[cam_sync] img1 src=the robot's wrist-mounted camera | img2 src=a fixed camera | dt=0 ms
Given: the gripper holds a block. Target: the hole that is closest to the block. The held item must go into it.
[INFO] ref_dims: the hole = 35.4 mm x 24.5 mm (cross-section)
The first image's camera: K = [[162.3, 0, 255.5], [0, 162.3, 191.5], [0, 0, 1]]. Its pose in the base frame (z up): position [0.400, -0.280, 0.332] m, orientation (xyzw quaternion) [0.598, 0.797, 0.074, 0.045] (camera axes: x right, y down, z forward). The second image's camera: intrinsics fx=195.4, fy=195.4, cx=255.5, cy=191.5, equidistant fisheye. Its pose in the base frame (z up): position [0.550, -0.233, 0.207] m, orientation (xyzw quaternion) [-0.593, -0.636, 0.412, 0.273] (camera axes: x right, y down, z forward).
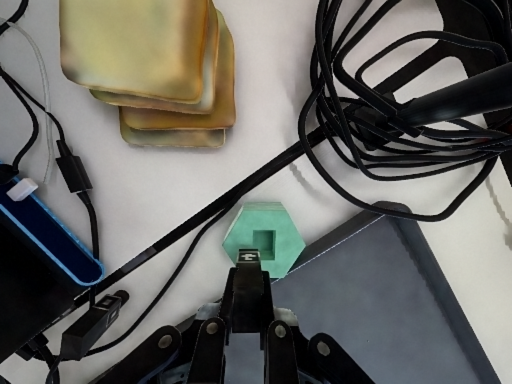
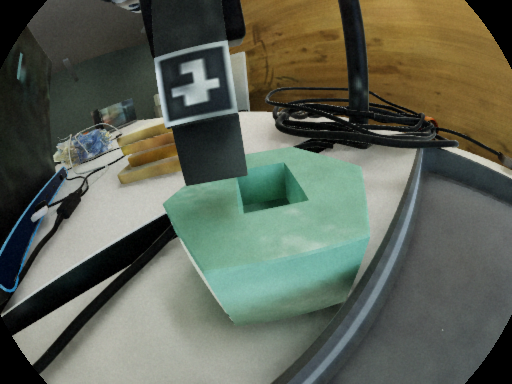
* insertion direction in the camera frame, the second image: [0.14, 0.85, 0.51]
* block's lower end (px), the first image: (248, 258)
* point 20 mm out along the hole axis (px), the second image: (259, 135)
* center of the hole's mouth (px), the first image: (264, 245)
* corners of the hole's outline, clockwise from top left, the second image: (235, 171), (284, 162), (309, 200), (238, 214)
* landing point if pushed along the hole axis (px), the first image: (248, 251)

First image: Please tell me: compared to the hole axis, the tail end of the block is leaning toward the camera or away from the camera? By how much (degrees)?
6 deg toward

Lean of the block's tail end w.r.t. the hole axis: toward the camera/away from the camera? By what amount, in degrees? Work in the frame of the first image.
6 deg toward
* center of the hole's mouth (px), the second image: (266, 183)
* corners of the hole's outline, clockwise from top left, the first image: (252, 230), (275, 230), (274, 260), (252, 260)
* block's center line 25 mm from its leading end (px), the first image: (248, 271)
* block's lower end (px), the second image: (218, 171)
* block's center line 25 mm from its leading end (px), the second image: (205, 99)

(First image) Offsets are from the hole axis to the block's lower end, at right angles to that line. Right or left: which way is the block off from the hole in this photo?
It's off to the left.

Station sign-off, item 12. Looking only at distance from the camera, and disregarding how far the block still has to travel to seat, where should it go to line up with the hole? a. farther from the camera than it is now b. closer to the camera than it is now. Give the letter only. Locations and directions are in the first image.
b
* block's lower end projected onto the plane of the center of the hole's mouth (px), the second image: (226, 200)

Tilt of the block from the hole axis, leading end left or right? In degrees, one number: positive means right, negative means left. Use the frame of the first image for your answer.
-2
